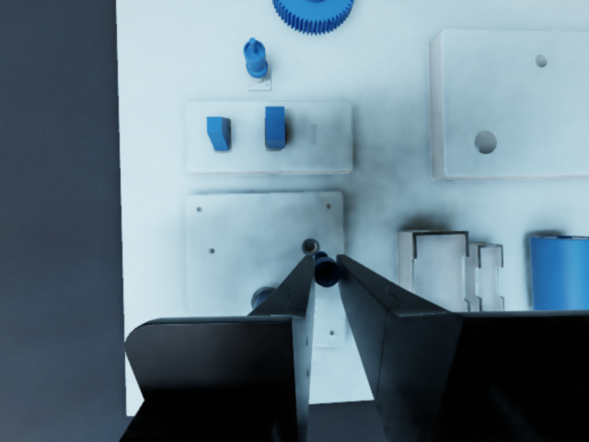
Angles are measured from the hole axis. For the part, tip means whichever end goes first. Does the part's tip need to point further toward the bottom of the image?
Yes
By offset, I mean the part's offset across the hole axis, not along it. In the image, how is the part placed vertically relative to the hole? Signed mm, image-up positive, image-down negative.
-3.4 mm
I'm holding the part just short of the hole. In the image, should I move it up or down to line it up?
up
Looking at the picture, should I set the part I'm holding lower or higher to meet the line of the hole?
higher
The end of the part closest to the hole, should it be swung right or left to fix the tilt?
It should be swung left.
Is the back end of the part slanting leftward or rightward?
It slants leftward.
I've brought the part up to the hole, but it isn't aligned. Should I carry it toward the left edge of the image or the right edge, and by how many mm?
The left edge, 3.4 mm
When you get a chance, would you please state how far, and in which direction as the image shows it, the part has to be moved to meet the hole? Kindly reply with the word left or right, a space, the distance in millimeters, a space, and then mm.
left 3.4 mm
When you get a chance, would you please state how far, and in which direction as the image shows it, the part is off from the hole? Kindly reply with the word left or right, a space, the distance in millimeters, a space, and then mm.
right 3.4 mm
